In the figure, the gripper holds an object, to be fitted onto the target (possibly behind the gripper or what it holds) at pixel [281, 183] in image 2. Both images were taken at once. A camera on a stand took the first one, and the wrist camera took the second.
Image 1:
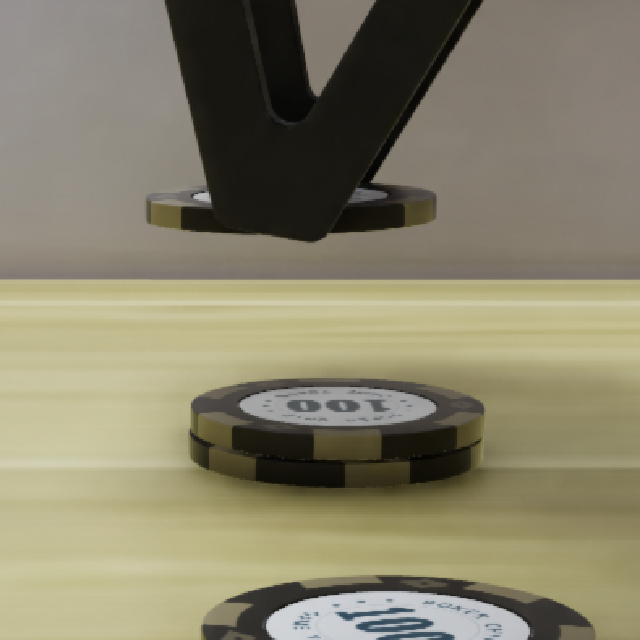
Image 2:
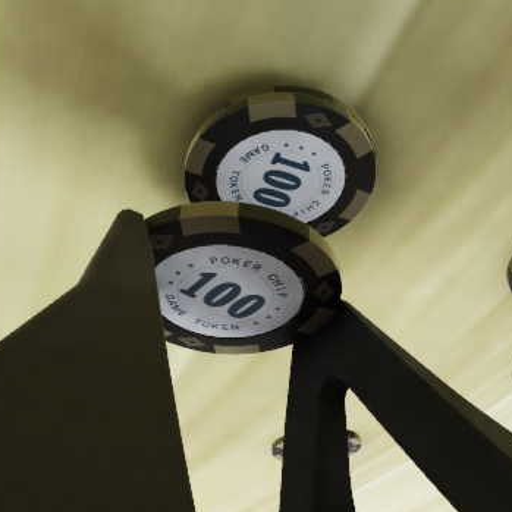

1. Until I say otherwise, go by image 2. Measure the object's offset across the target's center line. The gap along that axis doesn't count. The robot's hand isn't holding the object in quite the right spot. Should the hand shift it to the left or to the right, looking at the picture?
It should shift it to the right.
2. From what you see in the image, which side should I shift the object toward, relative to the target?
The right
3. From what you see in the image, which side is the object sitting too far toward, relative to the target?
The left
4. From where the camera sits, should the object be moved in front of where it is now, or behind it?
in front
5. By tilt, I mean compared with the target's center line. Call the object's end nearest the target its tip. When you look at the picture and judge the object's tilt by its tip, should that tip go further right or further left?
The tip should go further left.
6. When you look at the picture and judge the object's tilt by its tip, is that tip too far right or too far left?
The tip is too far right.
